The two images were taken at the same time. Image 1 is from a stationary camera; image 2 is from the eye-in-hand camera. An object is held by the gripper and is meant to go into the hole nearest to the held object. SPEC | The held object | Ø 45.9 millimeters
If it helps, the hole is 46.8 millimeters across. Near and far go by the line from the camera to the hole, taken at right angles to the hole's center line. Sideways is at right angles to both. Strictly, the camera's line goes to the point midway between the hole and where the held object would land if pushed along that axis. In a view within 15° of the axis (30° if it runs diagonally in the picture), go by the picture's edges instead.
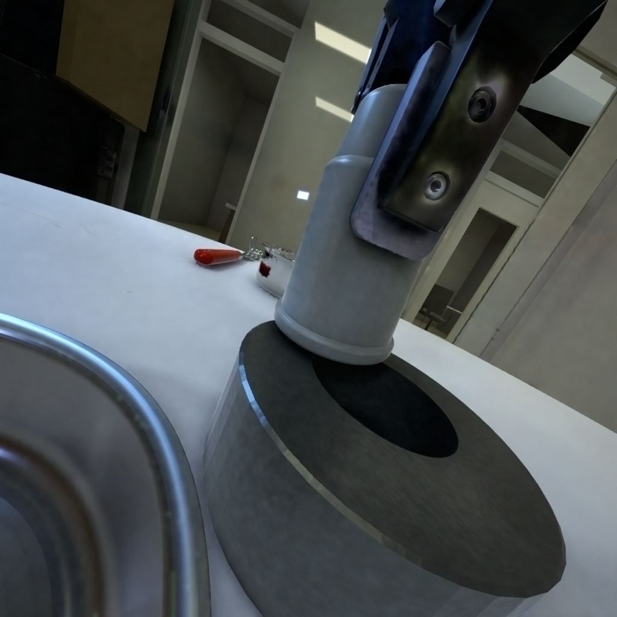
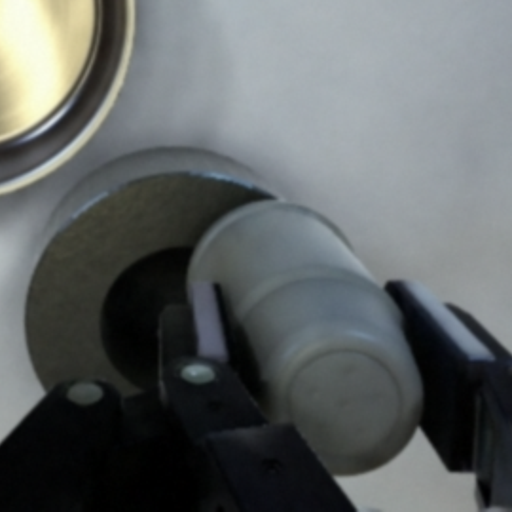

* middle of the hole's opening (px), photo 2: (182, 324)
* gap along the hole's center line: 4.7 mm
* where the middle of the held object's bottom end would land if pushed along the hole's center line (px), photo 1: (326, 339)
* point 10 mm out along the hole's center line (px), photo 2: (186, 342)
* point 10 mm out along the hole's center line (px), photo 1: (396, 361)
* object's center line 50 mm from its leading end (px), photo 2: (314, 355)
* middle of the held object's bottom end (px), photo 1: (331, 329)
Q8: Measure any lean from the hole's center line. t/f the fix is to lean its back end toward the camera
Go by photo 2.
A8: false
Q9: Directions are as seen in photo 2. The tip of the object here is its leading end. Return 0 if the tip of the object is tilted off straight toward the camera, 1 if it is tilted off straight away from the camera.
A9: 1
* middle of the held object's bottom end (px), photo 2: (271, 282)
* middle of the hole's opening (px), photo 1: (380, 388)
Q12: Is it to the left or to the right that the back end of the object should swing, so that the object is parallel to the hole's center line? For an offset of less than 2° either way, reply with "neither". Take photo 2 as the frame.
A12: neither
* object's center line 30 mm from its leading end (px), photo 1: (358, 254)
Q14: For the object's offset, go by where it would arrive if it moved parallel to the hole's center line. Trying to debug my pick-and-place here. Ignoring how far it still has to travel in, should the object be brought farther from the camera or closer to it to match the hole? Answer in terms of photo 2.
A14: Farther
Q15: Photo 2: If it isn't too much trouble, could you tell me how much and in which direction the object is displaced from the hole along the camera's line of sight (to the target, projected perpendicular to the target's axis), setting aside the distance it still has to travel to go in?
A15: 4.6 mm toward the camera
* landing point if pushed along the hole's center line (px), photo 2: (267, 275)
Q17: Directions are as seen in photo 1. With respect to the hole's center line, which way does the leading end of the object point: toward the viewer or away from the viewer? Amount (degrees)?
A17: away, 7°
